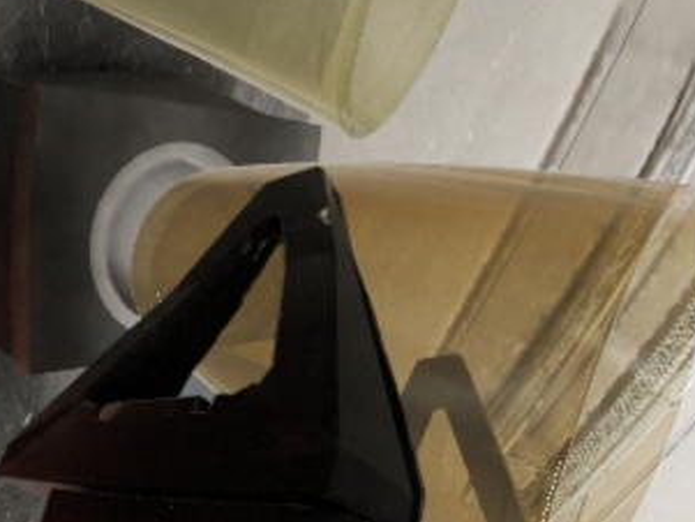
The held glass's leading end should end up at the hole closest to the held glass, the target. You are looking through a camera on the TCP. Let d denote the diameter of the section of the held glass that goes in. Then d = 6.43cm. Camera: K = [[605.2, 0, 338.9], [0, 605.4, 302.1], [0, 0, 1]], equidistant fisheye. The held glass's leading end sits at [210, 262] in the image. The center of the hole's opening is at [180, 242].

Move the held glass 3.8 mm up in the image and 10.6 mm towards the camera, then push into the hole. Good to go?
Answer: No. That move goes the wrong way. Swing the held glass's tail end 2° up in the image, pivoting on its leading end. Move the held glass 3.8 mm up in the image and 10.6 mm away from the camera. Then slide it straight in.
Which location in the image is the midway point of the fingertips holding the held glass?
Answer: [380, 287]
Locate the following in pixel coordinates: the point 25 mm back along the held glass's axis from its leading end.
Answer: [256, 278]
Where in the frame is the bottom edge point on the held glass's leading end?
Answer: [186, 349]
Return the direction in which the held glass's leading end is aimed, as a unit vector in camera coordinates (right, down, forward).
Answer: [-0.71, -0.25, 0.66]
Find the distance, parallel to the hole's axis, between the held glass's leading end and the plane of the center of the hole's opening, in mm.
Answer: 36.0 mm
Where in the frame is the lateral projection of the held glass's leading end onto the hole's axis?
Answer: [237, 257]
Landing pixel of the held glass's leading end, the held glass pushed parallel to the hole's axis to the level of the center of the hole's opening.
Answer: [155, 246]
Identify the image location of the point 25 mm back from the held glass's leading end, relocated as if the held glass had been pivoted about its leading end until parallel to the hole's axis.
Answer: [259, 275]
